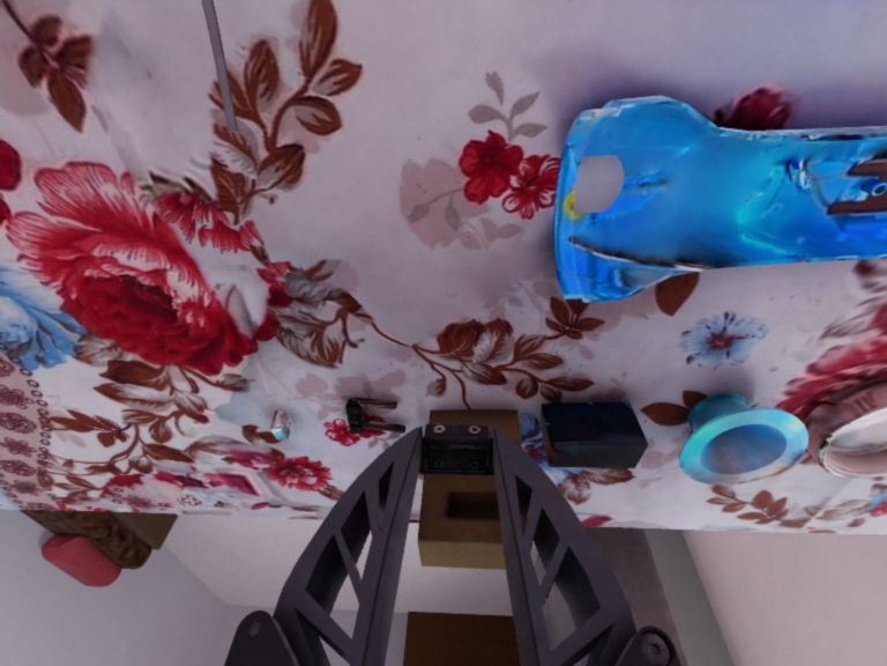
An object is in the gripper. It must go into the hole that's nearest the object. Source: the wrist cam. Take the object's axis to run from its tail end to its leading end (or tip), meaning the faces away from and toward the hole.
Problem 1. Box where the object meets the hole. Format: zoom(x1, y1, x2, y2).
zoom(390, 420, 550, 580)
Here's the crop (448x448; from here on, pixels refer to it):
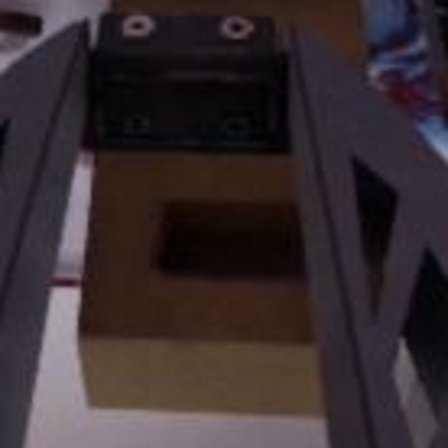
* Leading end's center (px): (187, 127)
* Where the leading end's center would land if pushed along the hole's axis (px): (191, 266)
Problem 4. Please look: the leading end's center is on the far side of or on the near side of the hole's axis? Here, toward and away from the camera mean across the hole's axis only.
Near side
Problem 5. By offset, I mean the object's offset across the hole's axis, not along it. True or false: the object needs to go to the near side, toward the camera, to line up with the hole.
False
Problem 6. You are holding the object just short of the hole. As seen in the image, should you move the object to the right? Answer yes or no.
Yes
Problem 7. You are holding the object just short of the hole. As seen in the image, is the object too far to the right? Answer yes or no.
No
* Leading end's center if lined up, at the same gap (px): (243, 98)
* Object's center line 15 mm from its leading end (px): (186, 32)
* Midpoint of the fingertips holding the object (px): (185, 76)
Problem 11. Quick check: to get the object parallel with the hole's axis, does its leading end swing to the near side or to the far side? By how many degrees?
Far side, 15 degrees
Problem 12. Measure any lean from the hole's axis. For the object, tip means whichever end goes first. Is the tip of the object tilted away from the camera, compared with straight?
No
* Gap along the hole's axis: 36.4 mm
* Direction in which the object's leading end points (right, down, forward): [0.02, 0.91, 0.42]
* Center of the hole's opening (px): (239, 238)
